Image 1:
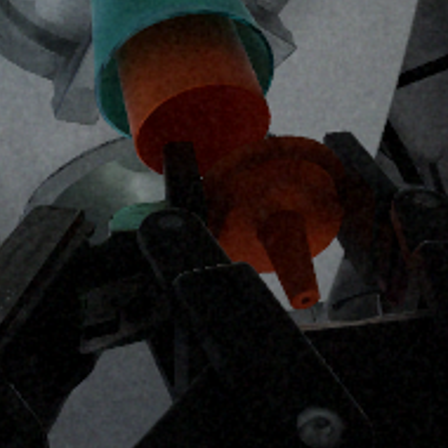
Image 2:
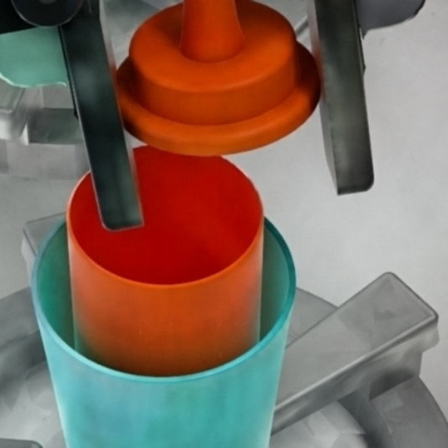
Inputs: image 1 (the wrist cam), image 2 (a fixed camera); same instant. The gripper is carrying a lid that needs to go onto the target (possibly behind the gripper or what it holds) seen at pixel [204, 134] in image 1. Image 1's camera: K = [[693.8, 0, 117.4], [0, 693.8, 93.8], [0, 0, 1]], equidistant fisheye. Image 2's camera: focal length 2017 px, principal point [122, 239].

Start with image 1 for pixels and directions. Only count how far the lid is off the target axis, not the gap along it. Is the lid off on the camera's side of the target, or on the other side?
the camera's side
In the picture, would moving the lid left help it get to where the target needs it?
Yes
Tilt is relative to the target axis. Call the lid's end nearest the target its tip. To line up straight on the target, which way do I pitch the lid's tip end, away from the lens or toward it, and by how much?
Toward the lens, 9°
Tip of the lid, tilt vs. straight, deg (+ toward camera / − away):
-9°
